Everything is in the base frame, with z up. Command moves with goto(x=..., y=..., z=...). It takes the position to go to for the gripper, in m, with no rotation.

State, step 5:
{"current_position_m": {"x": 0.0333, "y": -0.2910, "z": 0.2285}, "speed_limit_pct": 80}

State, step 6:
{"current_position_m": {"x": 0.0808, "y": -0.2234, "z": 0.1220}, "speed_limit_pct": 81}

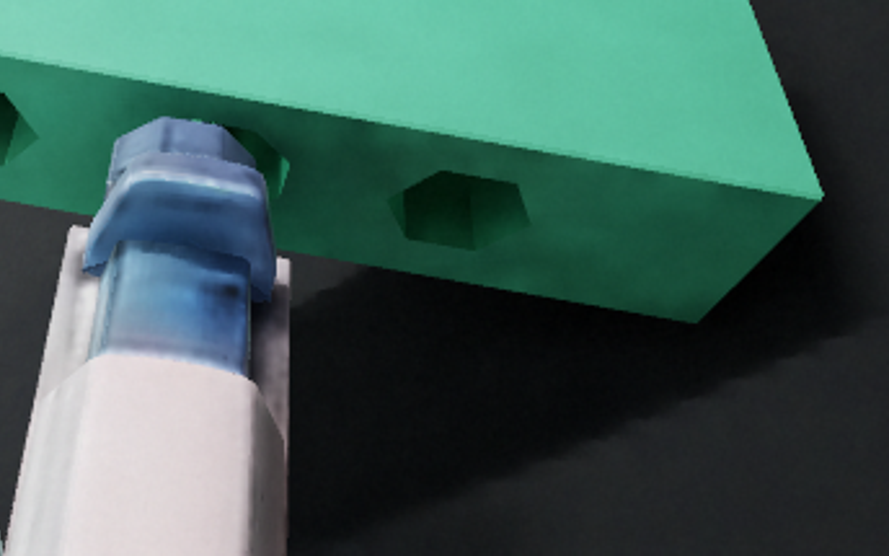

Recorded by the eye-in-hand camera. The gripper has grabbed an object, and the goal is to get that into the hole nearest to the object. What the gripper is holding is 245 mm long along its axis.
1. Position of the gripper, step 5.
{"x": 0.0333, "y": -0.2910, "z": 0.2285}
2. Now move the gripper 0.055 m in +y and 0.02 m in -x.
goto(x=0.0608, y=-0.1684, z=0.1220)
